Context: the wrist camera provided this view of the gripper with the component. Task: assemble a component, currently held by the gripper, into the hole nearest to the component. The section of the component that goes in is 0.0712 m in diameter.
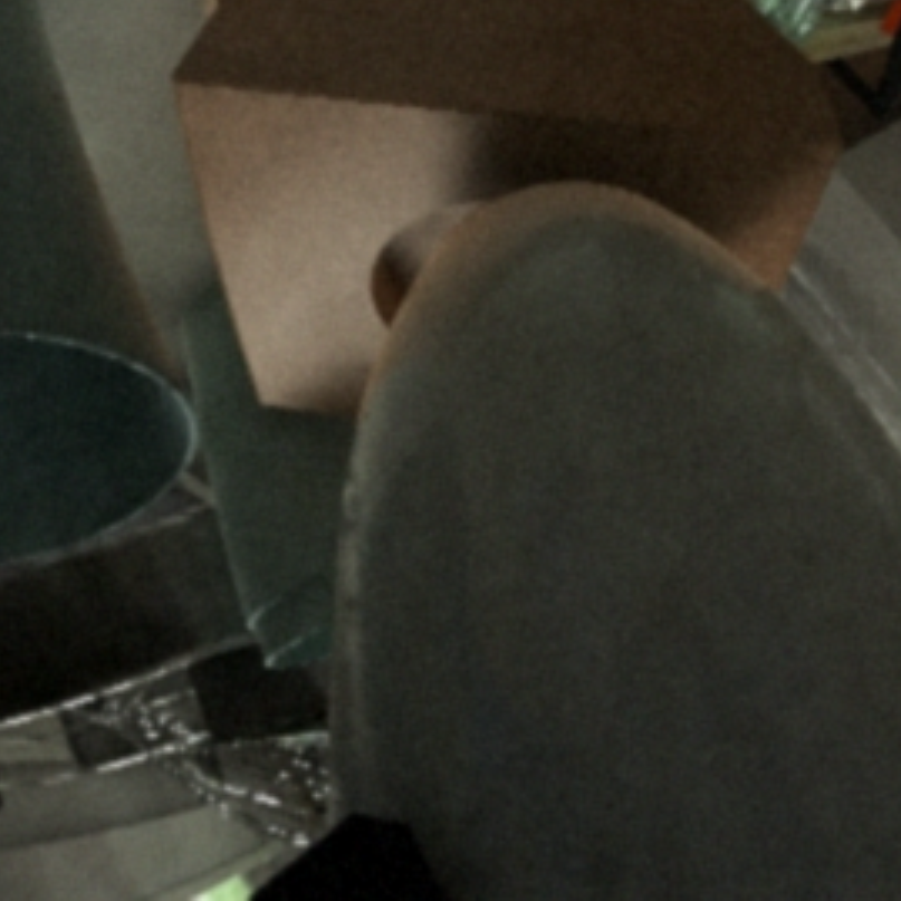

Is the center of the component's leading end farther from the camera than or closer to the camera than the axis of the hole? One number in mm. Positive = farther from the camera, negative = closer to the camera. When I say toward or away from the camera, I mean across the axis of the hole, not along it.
-18
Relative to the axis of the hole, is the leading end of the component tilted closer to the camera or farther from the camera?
Farther
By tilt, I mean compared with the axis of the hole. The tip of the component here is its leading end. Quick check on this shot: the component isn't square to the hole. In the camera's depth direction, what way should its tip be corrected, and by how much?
Toward the camera, 12.1°
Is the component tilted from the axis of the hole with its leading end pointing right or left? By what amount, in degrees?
8.7 degrees left
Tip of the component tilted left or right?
Left
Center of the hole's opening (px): [512, 303]
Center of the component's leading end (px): [559, 296]
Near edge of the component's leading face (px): [562, 178]
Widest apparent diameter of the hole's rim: 286 px
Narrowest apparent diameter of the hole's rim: 180 px
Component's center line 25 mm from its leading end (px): [578, 373]
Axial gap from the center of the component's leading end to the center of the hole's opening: 11 mm
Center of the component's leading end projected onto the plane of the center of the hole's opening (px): [559, 258]
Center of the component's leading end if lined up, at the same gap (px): [510, 340]
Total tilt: 14.8 degrees
